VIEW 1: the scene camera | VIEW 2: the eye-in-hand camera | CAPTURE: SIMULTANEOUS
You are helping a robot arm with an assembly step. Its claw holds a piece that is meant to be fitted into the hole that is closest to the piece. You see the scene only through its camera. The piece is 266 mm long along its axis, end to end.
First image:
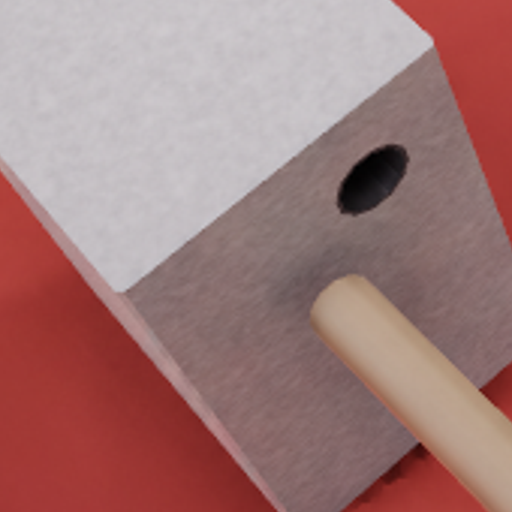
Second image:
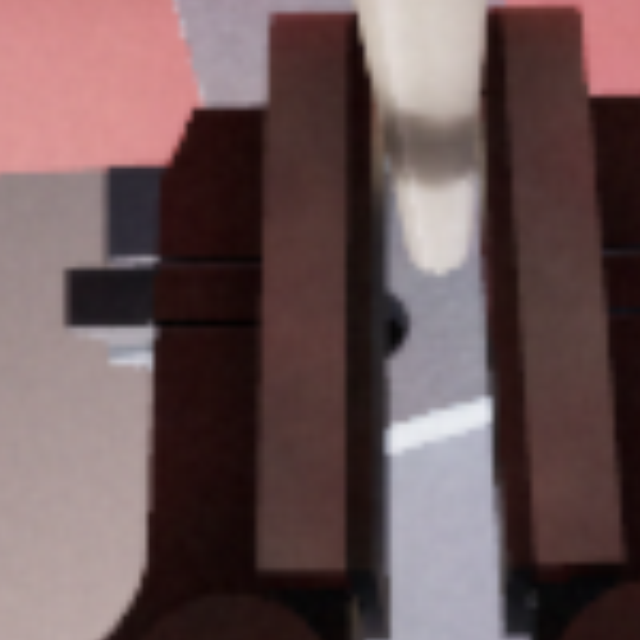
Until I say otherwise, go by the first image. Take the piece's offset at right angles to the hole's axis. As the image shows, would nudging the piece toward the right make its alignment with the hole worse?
No

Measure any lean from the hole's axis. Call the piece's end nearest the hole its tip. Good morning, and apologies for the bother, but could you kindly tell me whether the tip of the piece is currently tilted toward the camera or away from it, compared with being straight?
Away

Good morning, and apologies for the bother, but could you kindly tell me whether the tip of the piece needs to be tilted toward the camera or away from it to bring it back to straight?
Toward

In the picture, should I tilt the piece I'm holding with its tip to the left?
No

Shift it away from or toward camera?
Toward

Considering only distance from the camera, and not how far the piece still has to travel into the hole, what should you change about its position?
Move it closer to the camera

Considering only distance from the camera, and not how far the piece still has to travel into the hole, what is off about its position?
It is too far from the camera
